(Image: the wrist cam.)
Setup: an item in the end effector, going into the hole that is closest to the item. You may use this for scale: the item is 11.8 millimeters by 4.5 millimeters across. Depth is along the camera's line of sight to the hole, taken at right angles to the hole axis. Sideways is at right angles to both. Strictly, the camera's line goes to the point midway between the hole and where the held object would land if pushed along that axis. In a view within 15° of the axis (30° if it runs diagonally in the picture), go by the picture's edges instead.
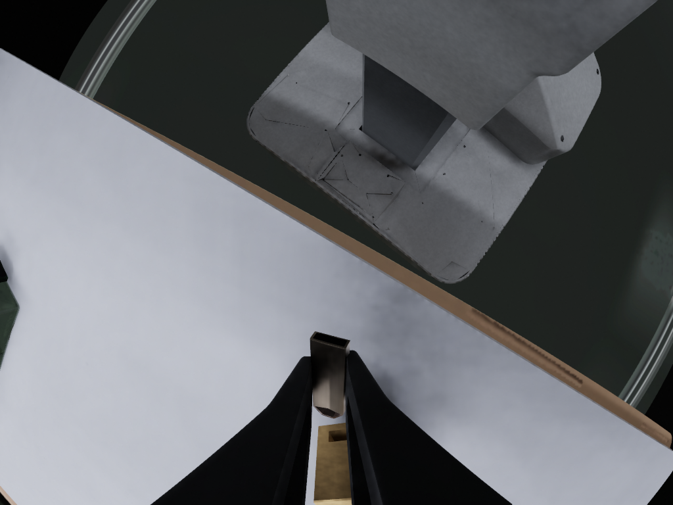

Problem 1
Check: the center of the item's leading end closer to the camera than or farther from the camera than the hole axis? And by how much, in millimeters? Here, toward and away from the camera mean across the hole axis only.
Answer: 3.4 mm closer
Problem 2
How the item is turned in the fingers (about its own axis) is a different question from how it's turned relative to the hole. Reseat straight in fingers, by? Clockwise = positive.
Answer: -22°
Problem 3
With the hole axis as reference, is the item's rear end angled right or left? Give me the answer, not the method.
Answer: Right
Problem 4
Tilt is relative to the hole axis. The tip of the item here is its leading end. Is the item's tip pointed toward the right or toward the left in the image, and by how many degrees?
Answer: Toward the left, 15°
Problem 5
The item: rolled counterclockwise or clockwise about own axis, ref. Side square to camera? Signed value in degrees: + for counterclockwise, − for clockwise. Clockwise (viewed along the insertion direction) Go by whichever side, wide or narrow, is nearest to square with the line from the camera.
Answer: -22
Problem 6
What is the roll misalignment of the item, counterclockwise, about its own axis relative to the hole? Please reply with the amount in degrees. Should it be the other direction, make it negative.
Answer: -20
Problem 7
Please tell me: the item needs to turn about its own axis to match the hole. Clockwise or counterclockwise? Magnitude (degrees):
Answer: 20° counterclockwise
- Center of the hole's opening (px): (343, 434)
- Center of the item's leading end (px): (329, 412)
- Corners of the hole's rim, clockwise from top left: (328, 431), (358, 427), (358, 438), (328, 442)
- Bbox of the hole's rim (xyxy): [328, 427, 358, 442]
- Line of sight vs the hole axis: 35°
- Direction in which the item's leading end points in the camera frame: [-0.01, 0.90, 0.44]
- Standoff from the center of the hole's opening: 22.1 mm
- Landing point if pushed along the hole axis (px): (344, 441)
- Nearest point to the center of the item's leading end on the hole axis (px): (329, 405)
